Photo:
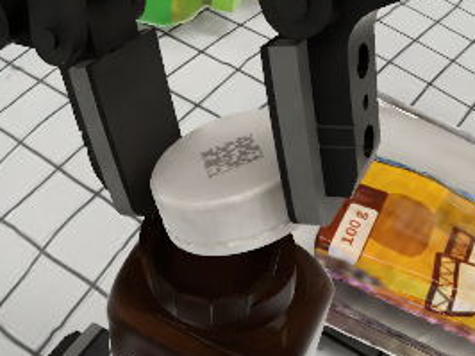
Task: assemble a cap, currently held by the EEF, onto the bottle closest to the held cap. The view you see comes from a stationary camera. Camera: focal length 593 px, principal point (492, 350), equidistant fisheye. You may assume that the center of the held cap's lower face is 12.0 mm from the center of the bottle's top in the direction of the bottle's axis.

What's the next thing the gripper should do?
Tilt the cap's upper end 21° right and 15° to the near side, pivoting on its lower end. Shift the cap 7.0 mm left and 4.7 mm to the near side. Then guide it straight on.
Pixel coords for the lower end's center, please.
(246, 197)
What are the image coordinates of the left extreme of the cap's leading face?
(167, 217)
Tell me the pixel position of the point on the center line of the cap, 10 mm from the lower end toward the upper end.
(234, 160)
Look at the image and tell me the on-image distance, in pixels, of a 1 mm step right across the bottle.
4.1
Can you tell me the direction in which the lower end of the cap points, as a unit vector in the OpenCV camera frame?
[-0.01, 0.62, 0.78]
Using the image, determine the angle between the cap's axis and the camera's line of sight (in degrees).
57°
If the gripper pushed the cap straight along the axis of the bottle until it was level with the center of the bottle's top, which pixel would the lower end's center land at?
(242, 230)
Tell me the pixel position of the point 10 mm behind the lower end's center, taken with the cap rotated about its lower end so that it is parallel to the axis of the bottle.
(250, 167)
